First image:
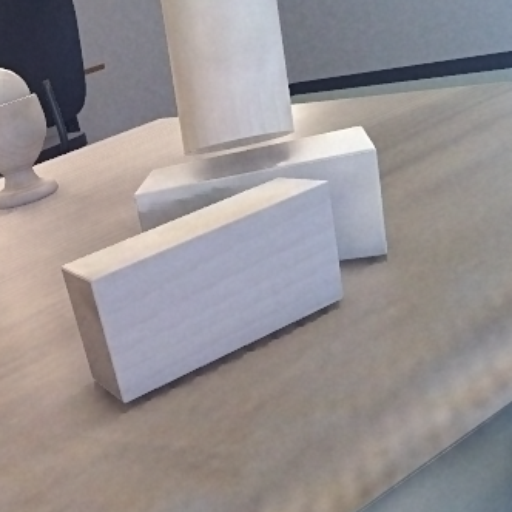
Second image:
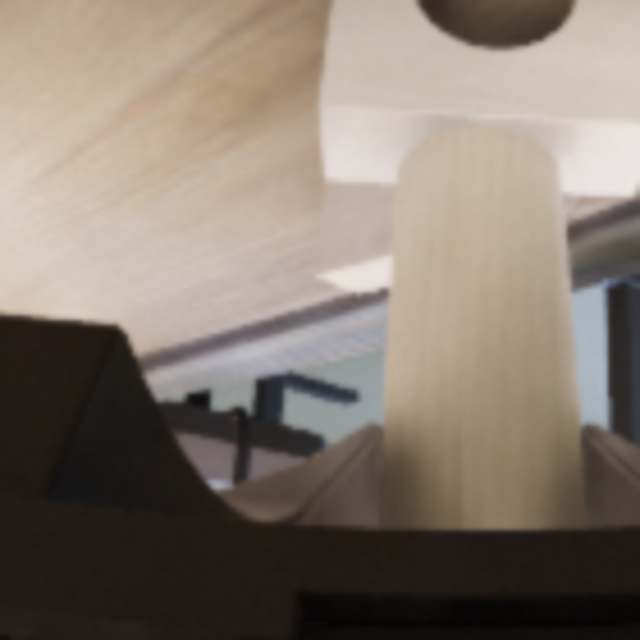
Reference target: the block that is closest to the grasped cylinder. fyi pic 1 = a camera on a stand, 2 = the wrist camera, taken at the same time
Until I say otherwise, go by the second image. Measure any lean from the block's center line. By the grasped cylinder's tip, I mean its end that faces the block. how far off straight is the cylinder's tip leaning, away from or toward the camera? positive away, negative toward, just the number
+15°

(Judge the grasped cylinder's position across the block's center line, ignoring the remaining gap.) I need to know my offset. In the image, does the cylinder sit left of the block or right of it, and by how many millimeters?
Left of it, 1.6 mm

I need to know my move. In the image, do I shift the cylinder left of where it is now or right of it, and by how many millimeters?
Right of it, 1.6 mm
